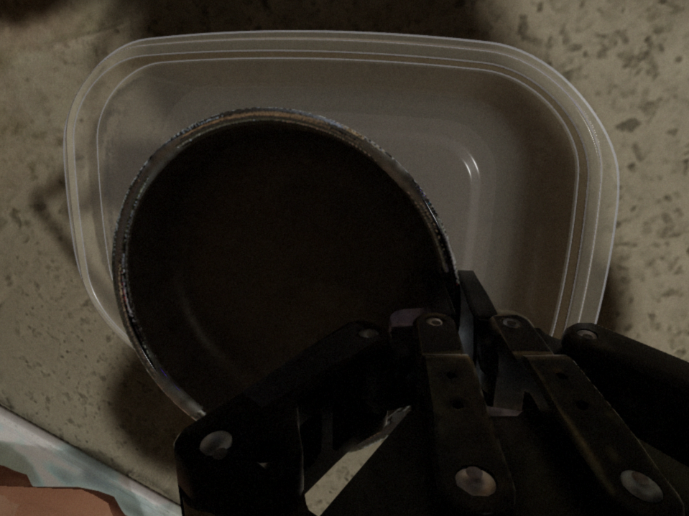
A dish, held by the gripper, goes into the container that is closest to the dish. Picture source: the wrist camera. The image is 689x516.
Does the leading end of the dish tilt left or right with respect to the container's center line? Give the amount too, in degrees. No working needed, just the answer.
left, 3°
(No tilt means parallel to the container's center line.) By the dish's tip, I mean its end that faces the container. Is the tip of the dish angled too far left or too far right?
Too far left
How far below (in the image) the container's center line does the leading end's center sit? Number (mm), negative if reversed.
15.9
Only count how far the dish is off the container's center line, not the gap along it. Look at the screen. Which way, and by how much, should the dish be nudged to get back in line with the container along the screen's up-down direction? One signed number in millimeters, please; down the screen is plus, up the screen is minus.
-15.9 mm
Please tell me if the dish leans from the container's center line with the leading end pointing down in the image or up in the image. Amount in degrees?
down, 1°
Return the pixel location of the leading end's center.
(298, 275)
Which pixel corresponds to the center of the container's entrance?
(296, 233)
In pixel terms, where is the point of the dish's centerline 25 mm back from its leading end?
(274, 296)
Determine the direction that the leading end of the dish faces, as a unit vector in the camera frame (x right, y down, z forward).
[0.21, -0.23, 0.95]
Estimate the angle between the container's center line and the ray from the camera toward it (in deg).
28°
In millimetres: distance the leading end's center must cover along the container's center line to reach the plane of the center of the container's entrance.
7.3 mm
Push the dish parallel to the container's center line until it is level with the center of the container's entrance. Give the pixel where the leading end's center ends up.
(305, 269)
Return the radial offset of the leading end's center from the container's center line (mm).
16.2 mm
